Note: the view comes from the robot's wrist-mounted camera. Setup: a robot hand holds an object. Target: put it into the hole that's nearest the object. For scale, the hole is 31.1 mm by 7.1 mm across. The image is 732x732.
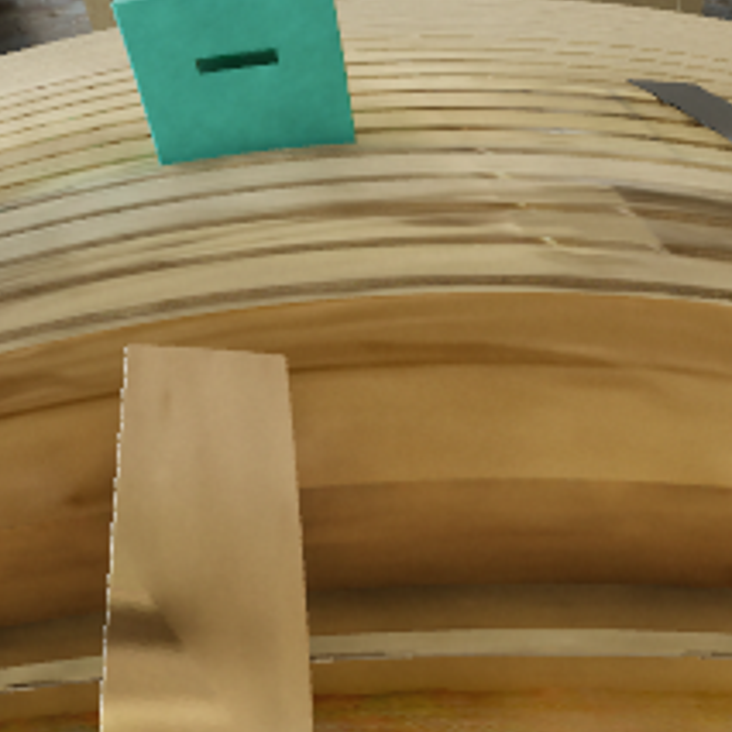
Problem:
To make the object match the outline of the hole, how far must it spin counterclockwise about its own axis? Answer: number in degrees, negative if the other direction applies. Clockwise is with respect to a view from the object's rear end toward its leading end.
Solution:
15

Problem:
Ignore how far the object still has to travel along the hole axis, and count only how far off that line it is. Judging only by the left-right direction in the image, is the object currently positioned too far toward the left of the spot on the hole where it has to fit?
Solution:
Yes

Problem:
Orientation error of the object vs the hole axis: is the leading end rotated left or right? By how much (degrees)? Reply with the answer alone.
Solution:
Left, 1 degree

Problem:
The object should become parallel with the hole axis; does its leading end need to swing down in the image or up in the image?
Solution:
Down
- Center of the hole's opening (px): [236, 60]
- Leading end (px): [205, 358]
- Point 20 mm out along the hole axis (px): [238, 72]
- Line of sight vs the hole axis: 14 degrees

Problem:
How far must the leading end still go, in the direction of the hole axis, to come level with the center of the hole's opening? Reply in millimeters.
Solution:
Can't tell exactly when looking along the axis: roughly 236 to 279 mm. A look from the side would settle it.
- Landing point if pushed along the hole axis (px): [206, 59]
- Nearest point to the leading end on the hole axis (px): [265, 361]
